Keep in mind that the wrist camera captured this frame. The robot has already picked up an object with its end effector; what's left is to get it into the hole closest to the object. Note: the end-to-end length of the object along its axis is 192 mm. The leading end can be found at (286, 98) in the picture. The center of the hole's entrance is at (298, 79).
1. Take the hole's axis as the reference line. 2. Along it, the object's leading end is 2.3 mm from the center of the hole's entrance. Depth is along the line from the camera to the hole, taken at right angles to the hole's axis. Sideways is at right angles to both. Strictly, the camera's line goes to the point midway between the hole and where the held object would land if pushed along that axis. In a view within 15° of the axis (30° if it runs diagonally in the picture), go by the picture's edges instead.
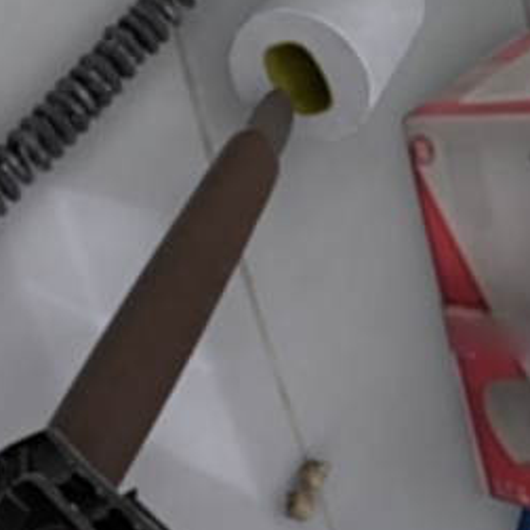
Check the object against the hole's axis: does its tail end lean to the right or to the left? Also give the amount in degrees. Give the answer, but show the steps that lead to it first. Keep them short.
Leading end at (286, 98)
50 mm back along its center line: (221, 214)
If it were straight, that would be at (202, 206)
The difference has a component of 19.9 px to the right
At about 4.21 px/mm, that's 19.9 / 4.21 = 4.7 mm
Its tail end leans asin(4.7 / 50) = 5° that way, so its leading end points to the left
Final answer: 5° right

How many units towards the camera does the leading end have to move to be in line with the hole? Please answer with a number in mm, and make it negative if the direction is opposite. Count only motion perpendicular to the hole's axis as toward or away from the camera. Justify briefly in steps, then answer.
Leading end at (286, 98), hole at (298, 79)
Gap along the axis ≈ 2.3 mm
Pushed straight in, it lands at (290, 94)
Its miss has a component of 16.7 px further from the camera
Scale that way ≈ 2.67 px/mm
Offset = 16.7 / 2.67 = 6.3 mm
Final answer: 6.3
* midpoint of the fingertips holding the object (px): (70, 482)
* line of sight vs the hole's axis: 40°
